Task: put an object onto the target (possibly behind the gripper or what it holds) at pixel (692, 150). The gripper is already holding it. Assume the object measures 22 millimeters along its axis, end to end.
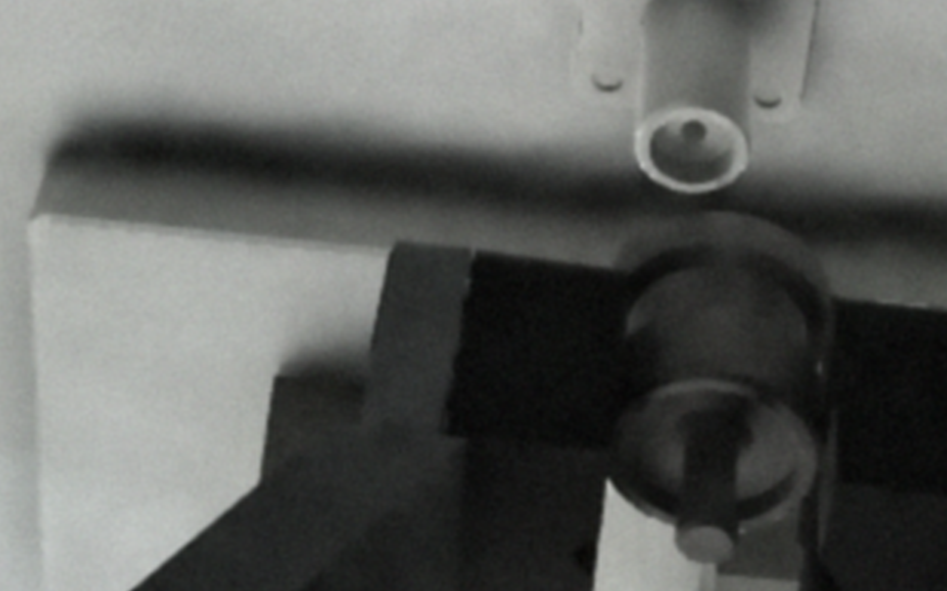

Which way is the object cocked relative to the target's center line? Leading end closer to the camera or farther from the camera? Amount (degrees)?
farther, 0.8°
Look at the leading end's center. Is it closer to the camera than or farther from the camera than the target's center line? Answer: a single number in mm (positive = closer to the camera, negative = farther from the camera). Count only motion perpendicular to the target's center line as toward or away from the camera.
2.6
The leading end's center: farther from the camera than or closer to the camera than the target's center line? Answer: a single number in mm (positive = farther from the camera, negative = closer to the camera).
-2.6
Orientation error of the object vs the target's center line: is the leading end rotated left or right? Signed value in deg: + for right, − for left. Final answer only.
1.2
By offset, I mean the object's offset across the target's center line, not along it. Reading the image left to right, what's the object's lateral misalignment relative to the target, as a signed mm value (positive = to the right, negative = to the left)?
+2.1 mm
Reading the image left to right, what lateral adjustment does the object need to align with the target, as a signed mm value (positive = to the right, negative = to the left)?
-2.1 mm
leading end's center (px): [718, 294]
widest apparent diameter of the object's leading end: 227 px
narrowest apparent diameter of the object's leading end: 171 px
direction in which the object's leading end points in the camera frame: [0.09, -0.54, 0.84]
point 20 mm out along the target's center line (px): [685, 346]
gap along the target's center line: 17.8 mm
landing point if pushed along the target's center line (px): [722, 122]
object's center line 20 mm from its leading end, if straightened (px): [714, 524]
